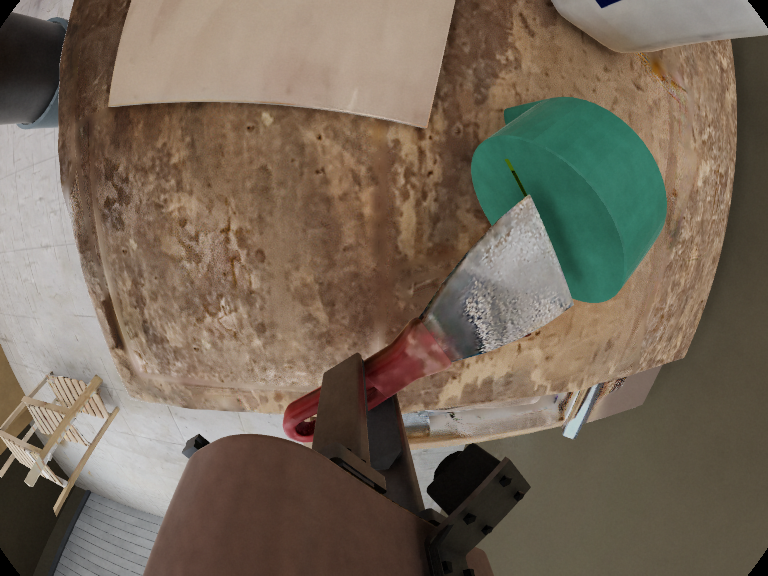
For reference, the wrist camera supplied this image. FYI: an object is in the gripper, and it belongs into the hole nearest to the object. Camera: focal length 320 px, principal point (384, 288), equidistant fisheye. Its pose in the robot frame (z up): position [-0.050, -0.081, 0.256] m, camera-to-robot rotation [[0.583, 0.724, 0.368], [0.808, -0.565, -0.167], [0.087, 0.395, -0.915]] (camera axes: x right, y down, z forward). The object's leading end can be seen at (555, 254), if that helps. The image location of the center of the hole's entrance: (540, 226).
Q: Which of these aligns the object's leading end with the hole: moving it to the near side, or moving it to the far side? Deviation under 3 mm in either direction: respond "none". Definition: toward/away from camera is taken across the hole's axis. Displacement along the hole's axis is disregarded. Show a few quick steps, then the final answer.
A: Leading end at (555, 254), hole at (540, 226)
Gap along the axis ≈ 14.1 mm
Pushed straight in, it lands at (569, 240)
Its miss has a component of 11.9 px to the near side
Scale that way ≈ 0.81 px/mm
Offset = 11.9 / 0.81 = 14.7 mm
=> Far side
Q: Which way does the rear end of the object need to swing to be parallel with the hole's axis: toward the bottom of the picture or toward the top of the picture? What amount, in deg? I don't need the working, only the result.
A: Down, 7°
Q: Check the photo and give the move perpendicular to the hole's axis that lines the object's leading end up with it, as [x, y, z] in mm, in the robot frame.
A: [-6.9, -5.0, -22.2]
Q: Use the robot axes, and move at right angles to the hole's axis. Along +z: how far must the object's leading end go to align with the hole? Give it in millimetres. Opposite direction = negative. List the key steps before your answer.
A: Move toward the bottom of the picture ≈ -18.8 mm, along [0.82, 0.13, 0.56]
Move to the far side ≈ 14.6 mm, along [0.58, -0.18, -0.80]
z: -18.8 × 0.56 + 14.6 × -0.8 = -22.2 mm
=> -22.2
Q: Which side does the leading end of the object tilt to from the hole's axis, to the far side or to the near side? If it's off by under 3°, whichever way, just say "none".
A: Near side
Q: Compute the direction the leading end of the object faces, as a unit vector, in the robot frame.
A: [0.02, 1.00, -0.06]
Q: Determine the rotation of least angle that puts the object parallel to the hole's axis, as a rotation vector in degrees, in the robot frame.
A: [-9, 0, 1]
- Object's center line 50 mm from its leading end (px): (489, 304)
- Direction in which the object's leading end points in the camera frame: [0.81, -0.57, -0.11]
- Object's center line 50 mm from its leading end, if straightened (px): (497, 311)
